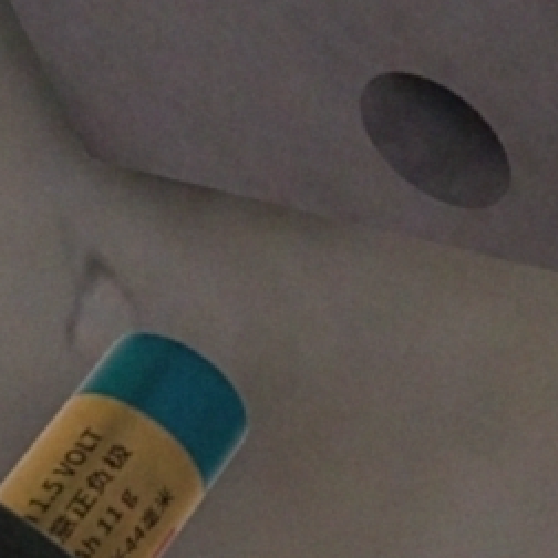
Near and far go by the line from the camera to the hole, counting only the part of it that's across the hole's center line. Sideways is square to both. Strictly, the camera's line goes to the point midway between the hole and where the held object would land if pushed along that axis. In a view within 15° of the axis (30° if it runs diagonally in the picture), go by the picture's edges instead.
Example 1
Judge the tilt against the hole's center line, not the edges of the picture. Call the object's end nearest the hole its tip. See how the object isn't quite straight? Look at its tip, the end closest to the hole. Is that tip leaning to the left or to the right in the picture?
Left
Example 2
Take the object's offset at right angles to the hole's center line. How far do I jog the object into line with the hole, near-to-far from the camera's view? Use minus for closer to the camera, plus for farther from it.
-1.1 mm
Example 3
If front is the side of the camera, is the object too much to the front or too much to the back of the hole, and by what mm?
Too much to the back, 1.1 mm.
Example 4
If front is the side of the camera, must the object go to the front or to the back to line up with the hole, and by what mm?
To the front, 1.1 mm.
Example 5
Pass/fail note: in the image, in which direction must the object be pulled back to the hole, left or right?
Right
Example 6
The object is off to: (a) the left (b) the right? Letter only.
a
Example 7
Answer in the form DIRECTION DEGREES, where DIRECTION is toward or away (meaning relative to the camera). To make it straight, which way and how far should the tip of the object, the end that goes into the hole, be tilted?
toward 5
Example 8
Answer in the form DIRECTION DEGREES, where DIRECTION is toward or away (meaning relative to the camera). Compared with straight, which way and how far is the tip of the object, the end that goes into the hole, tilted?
away 5
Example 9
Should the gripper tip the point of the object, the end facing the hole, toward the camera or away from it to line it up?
Toward the camera
